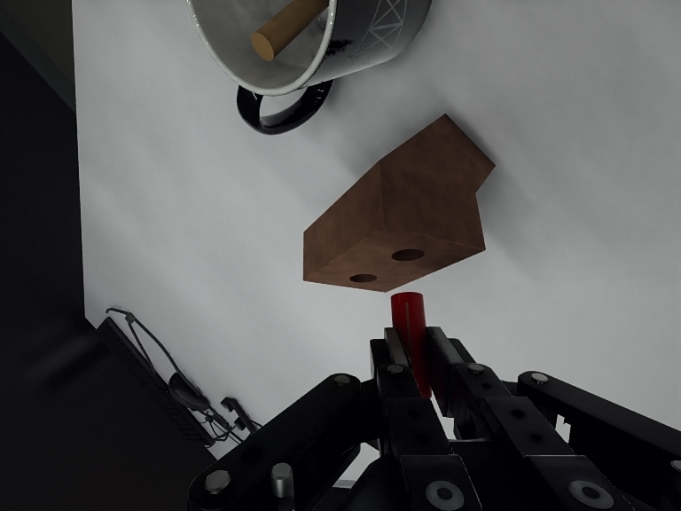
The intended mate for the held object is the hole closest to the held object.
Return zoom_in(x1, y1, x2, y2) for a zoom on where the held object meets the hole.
zoom_in(300, 200, 490, 390)
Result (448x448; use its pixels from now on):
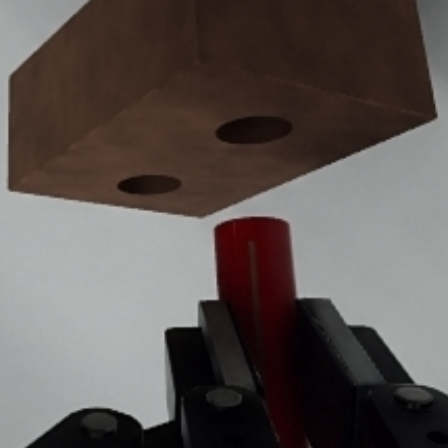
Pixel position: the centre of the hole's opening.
(253, 130)
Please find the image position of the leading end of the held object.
(251, 226)
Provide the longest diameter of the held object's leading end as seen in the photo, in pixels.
77 px
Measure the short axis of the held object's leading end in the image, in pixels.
20 px
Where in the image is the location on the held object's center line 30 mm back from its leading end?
(263, 379)
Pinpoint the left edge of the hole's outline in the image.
(214, 134)
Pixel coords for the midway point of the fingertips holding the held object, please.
(258, 344)
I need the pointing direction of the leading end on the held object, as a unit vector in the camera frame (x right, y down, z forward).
[-0.01, -0.93, 0.37]
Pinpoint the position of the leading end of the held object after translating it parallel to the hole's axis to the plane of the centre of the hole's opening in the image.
(242, 127)
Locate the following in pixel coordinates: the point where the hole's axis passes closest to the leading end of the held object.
(263, 229)
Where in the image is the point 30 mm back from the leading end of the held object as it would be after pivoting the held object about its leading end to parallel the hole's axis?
(265, 379)
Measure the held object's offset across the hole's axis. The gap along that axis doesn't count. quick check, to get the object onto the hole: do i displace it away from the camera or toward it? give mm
away from the camera, 2.6 mm
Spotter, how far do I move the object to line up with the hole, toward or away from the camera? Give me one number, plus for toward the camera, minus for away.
-2.6 mm
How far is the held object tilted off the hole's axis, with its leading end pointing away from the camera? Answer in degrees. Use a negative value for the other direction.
1
